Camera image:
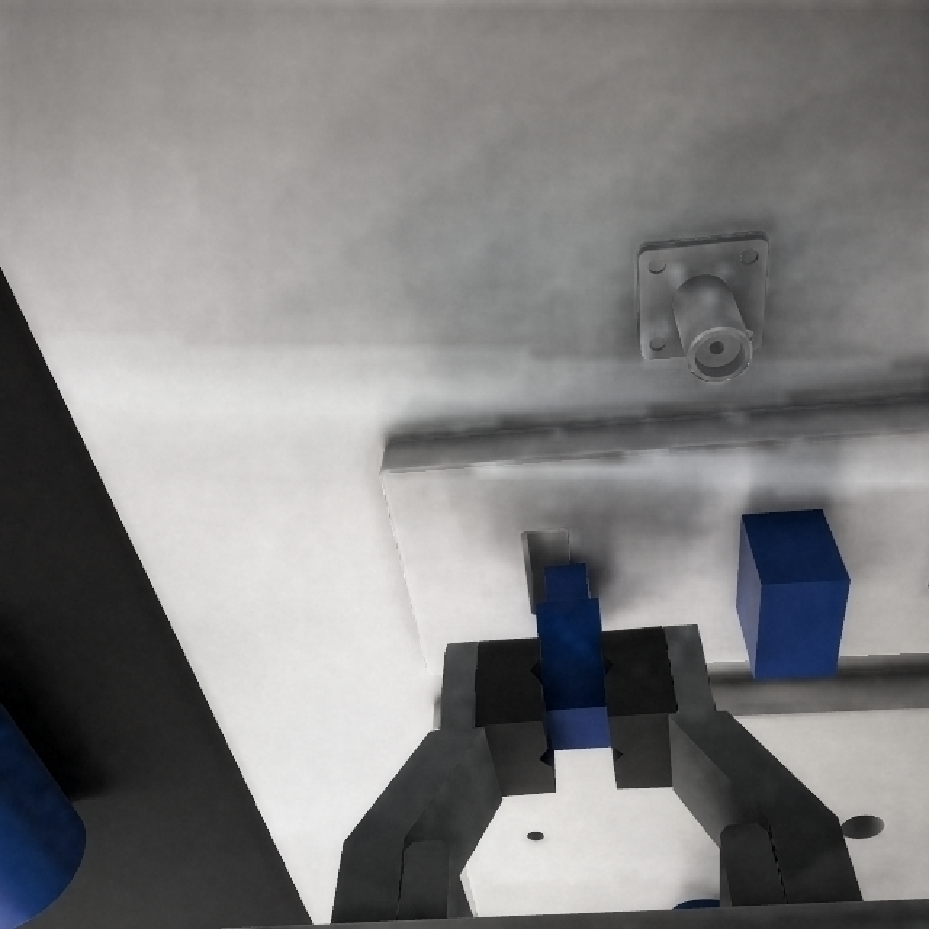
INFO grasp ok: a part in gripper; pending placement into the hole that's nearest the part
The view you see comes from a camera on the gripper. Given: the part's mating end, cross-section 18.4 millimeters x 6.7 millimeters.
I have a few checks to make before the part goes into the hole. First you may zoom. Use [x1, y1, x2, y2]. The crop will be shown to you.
[360, 490, 660, 790]
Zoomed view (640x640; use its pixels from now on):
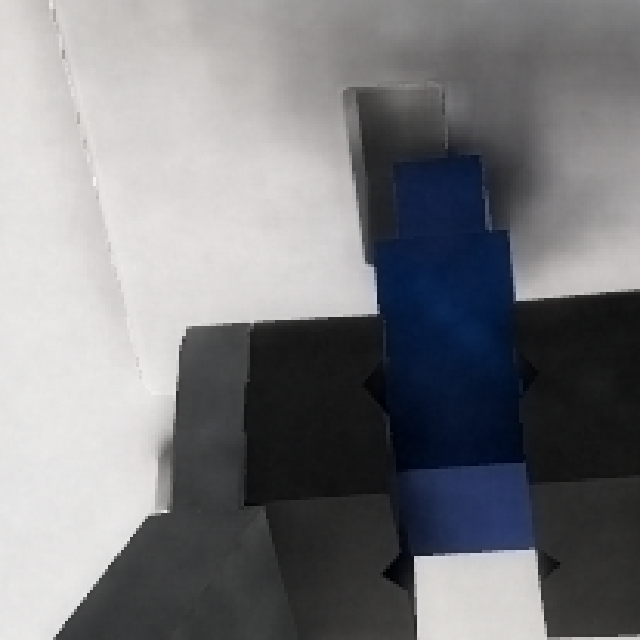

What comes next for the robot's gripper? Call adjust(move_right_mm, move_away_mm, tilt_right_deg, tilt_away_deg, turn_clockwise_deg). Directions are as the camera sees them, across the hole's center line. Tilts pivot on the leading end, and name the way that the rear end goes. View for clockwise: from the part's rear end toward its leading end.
adjust(-3.5, -4.5, -1, 0, 2)

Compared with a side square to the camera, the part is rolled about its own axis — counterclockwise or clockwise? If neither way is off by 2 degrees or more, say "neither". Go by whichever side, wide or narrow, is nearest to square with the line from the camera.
counterclockwise
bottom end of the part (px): [449, 242]
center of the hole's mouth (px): [402, 178]
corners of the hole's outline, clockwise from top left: [341, 89], [441, 82], [458, 261], [366, 267]
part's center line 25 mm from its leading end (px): [466, 508]
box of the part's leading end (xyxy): [393, 154, 502, 323]
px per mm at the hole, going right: 12.7
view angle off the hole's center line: 44 degrees
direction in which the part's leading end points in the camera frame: [0.04, -0.61, 0.79]
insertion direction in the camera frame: [0.05, -0.61, 0.79]
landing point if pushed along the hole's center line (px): [448, 218]
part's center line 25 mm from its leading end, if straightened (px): [463, 507]
